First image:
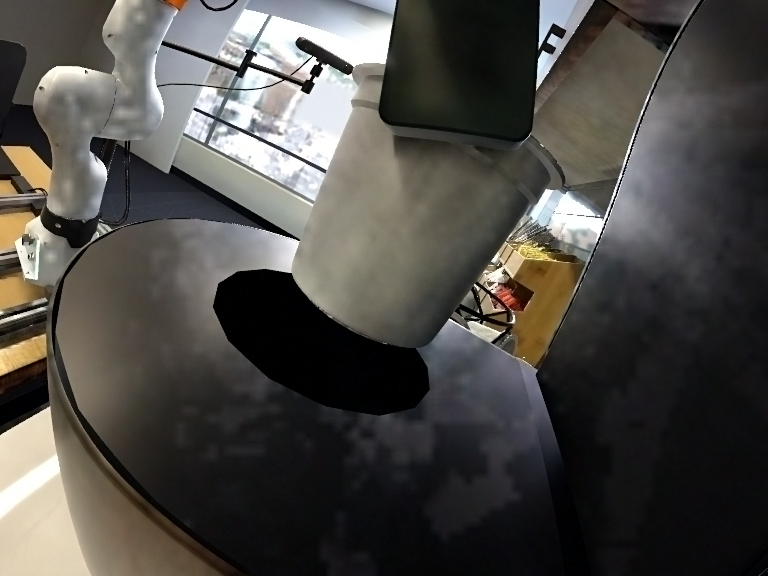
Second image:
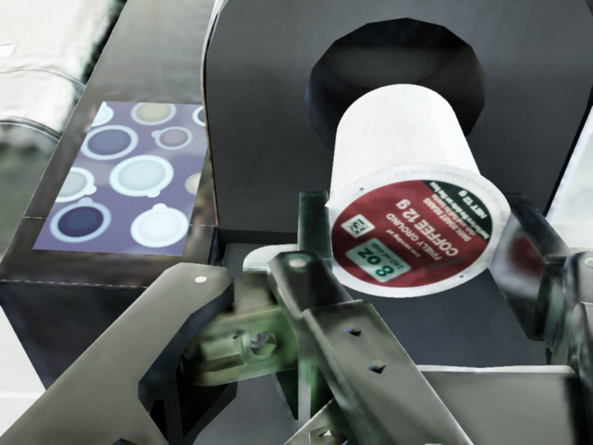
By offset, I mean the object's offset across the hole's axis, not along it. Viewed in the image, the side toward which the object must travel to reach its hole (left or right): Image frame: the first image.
Left
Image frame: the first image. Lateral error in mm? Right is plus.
4 mm
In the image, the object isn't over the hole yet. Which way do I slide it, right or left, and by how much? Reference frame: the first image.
Left, 4 mm
